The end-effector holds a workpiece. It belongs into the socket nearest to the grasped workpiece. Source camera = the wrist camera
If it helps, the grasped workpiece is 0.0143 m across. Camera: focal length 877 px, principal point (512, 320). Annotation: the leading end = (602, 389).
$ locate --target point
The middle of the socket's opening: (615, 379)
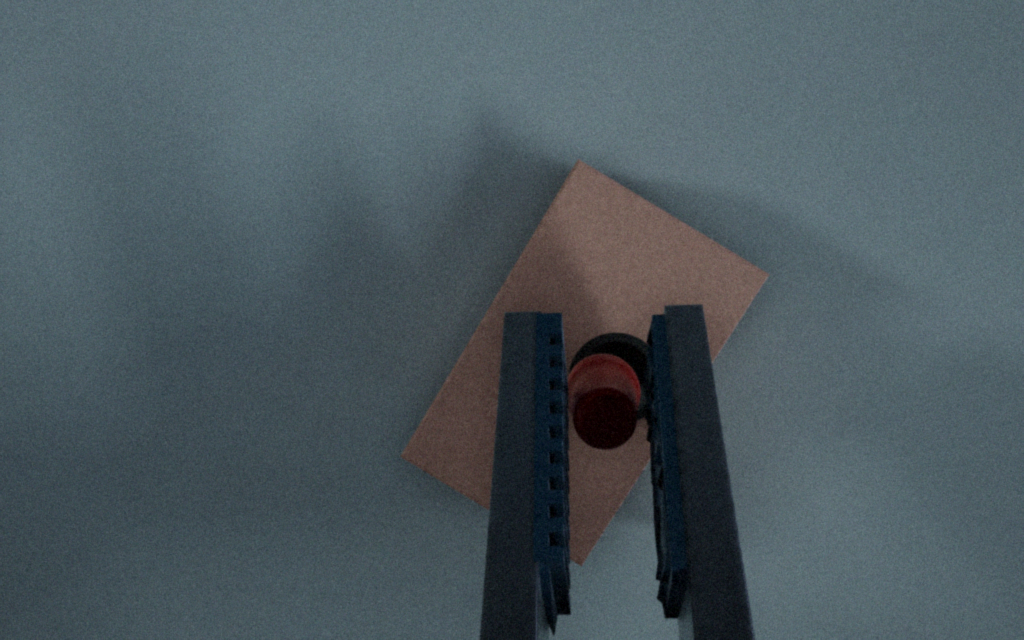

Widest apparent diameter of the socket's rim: 77 px
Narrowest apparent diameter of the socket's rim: 75 px
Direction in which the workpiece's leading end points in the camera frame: [0.09, -0.07, 0.99]
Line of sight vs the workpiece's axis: 8 degrees

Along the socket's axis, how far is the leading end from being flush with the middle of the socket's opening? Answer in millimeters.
Unclear from nearly end-on: roughly 0 to 12 mm. A side view would settle it.
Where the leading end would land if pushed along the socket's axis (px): (601, 382)
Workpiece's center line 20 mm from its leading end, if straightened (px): (606, 411)

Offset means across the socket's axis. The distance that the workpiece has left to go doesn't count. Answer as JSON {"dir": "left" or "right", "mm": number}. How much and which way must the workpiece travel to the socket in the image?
{"dir": "right", "mm": 2.9}

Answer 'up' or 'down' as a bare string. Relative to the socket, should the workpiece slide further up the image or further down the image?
up

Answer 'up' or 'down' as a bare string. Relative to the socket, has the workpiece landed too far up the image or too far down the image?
down

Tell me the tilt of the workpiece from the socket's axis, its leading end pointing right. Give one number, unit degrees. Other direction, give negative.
1

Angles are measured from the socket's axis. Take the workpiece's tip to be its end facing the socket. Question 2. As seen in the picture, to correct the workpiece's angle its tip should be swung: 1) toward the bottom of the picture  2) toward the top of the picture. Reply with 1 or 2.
2

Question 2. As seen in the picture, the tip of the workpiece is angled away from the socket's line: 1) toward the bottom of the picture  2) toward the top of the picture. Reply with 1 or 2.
1
